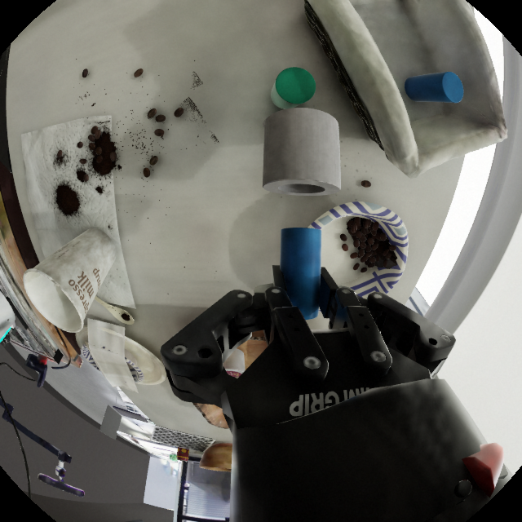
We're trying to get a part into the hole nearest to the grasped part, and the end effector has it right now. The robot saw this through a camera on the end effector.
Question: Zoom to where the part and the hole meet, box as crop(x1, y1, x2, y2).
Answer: crop(200, 150, 400, 350)
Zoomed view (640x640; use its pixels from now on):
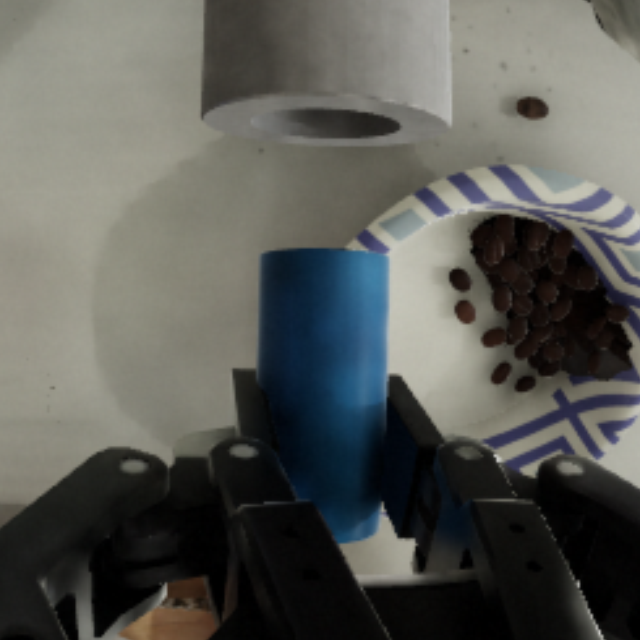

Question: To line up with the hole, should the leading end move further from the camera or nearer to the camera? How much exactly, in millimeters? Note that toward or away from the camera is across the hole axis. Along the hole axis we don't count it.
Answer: Can't tell exactly from this view: somewhere between 13.0 mm nearer and 0.0 mm. I'd look again from closer, or from another side.

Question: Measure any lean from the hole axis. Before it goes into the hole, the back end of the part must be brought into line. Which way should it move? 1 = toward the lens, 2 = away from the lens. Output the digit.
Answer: 2

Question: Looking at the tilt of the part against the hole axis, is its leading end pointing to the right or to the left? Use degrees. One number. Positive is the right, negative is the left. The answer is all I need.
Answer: -1.4
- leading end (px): (324, 255)
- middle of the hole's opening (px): (325, 124)
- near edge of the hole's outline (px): (325, 108)
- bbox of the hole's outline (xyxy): [251, 108, 400, 138]
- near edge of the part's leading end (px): (324, 247)
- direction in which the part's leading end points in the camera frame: [0.02, -1.00, -0.03]
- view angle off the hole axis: 78.5°
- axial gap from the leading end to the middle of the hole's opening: 28.3 mm
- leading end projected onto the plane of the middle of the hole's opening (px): (327, 127)
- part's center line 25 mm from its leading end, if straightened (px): (319, 369)
